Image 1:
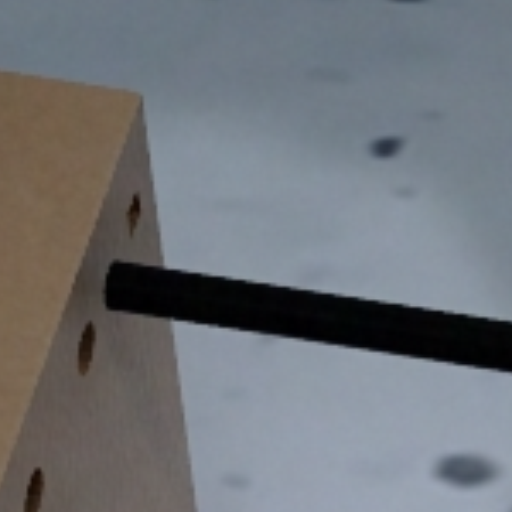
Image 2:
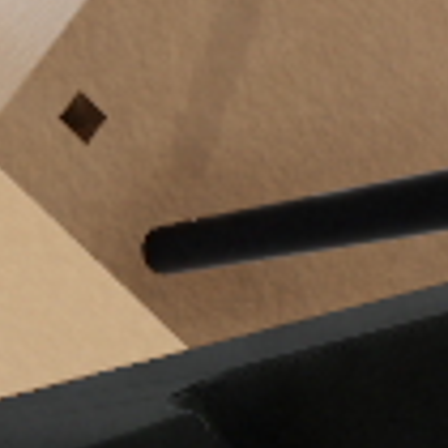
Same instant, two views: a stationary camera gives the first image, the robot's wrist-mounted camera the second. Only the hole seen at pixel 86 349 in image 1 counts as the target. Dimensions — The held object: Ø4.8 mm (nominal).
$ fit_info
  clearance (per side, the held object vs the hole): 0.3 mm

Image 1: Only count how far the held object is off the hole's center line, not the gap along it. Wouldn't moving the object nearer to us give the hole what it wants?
No

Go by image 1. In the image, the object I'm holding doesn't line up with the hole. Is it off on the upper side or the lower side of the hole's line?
upper

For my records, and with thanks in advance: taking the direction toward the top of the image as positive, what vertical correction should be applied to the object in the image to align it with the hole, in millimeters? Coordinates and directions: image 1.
-7 mm

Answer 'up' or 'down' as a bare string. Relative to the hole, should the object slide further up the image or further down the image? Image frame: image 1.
down

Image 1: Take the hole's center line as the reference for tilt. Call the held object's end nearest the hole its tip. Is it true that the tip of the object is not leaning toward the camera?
Yes
